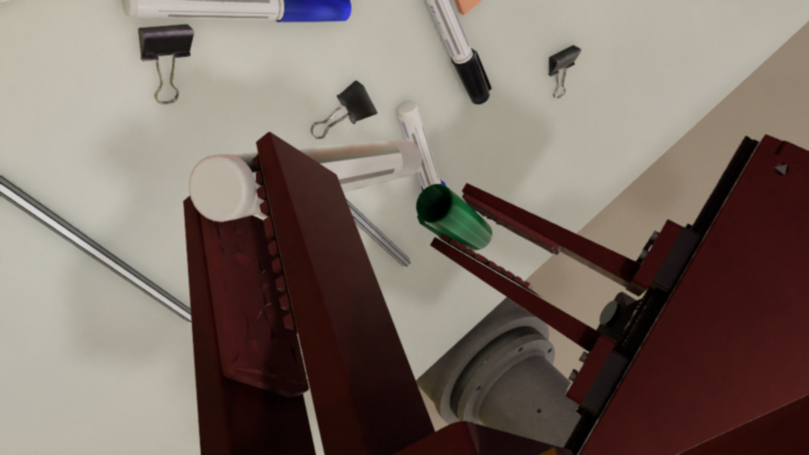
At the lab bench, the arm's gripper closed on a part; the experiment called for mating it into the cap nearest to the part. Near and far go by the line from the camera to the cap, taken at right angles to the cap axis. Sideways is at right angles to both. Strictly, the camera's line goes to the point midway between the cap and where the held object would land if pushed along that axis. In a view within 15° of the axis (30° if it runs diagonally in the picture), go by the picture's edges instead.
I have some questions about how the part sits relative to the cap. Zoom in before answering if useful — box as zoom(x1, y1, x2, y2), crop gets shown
zoom(270, 60, 470, 260)
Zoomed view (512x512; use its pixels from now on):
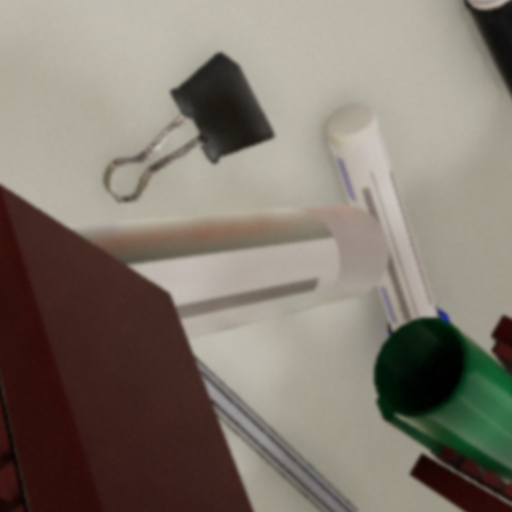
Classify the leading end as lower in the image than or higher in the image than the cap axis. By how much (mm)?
Higher, 6.7 mm
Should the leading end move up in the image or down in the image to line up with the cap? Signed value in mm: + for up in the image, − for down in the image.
-6.7
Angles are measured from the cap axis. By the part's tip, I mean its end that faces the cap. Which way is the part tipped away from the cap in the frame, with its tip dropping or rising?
rising
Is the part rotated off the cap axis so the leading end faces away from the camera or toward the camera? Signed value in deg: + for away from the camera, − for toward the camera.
24
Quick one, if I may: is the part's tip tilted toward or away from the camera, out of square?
Away
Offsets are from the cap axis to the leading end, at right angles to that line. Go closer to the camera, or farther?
Closer.
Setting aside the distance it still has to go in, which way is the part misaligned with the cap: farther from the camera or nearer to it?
Farther
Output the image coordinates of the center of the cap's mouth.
x=420, y=366
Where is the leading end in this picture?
x=346, y=251
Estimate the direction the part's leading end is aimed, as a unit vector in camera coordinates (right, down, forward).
[0.31, -0.15, 0.94]
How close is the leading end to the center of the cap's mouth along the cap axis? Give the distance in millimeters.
18.7 mm
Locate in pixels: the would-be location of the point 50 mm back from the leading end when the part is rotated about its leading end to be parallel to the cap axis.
x=149, y=94
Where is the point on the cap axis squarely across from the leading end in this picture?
x=362, y=323
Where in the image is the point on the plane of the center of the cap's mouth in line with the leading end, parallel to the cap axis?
x=404, y=297
